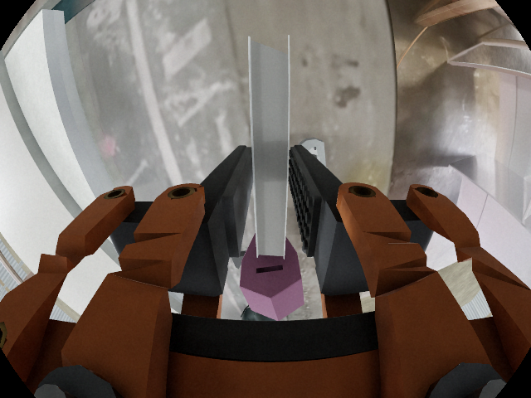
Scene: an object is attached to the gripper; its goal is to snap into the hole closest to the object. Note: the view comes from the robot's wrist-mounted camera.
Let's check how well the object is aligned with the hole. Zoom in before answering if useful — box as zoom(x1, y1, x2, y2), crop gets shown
zoom(210, 140, 380, 310)
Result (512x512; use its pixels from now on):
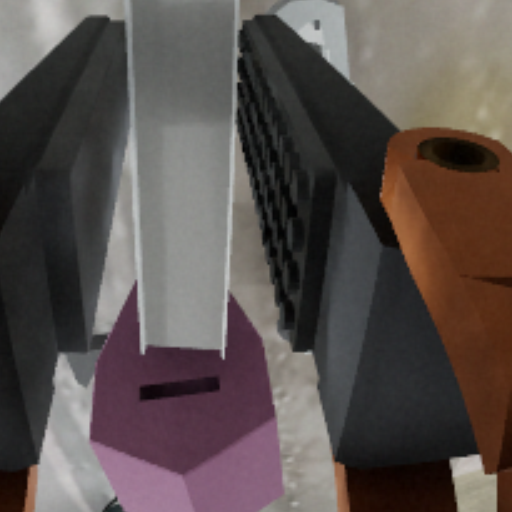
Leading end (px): [183, 350]
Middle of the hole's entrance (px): [179, 388]
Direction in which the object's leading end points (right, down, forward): [0.02, 0.87, 0.49]
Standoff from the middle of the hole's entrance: 16 mm
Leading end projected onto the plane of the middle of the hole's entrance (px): [194, 392]
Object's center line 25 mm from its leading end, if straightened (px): [163, 271]
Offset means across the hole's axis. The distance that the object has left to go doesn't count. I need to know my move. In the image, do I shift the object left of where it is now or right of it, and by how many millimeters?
Left of it, 3 mm
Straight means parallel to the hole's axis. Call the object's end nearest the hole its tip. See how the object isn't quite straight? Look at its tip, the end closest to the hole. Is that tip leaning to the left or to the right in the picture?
Left
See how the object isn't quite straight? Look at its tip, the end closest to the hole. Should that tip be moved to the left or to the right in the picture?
Right
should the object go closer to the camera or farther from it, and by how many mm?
farther from the camera, 2 mm
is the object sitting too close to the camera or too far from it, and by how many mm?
too close to the camera, 2 mm
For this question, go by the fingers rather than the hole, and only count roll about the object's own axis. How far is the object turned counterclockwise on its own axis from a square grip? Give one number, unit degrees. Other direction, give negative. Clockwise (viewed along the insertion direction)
-5
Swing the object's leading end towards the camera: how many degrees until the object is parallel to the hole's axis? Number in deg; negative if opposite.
-1
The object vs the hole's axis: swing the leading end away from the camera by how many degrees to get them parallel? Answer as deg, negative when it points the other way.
1
